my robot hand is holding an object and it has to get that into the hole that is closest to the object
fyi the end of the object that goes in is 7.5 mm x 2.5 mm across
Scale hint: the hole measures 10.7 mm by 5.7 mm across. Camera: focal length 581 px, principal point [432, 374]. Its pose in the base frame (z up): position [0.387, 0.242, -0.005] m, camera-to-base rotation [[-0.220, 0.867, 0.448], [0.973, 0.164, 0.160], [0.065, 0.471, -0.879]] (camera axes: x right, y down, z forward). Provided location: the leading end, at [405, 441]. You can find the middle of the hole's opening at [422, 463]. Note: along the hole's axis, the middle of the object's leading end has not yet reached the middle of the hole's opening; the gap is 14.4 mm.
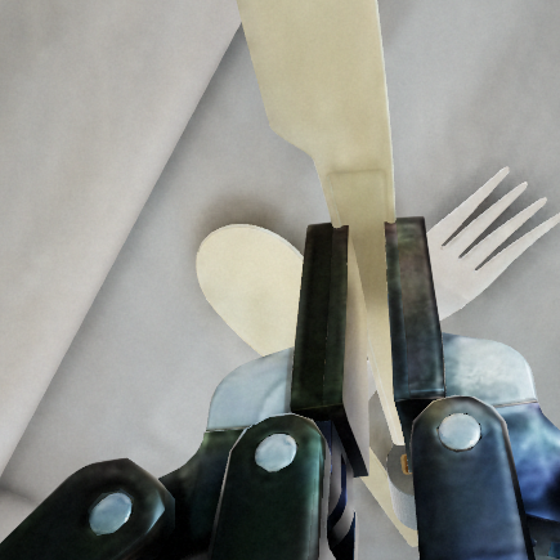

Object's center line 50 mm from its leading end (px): [384, 319]
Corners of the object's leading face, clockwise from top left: [392, 438], [418, 436], [419, 444], [393, 446]
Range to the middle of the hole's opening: 17.0 cm
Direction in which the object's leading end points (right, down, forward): [0.05, 0.57, 0.82]
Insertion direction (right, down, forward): [0.01, 0.58, 0.81]
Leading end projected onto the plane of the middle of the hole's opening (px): [408, 465]
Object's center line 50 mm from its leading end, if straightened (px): [392, 317]
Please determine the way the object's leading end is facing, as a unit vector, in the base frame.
[0.85, 0.27, -0.44]
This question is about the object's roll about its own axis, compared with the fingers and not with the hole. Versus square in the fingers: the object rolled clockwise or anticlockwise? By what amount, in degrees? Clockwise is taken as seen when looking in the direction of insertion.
0°
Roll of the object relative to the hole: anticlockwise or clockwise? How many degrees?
0°
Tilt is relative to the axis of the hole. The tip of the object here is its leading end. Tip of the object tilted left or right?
Right
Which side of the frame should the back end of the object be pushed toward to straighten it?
Right
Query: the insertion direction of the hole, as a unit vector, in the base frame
[0.87, 0.24, -0.44]
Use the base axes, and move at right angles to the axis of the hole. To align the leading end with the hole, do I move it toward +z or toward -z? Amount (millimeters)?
-z, 0.5 mm
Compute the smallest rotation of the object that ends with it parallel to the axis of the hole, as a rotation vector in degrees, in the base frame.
[-1, -1, -2]
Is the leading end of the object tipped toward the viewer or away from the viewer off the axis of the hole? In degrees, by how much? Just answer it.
0°
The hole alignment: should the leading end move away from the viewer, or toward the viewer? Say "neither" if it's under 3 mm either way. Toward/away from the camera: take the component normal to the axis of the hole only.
neither
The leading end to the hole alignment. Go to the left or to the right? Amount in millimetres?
Right, 4.0 mm
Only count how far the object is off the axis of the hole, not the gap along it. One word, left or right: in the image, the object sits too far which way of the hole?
left
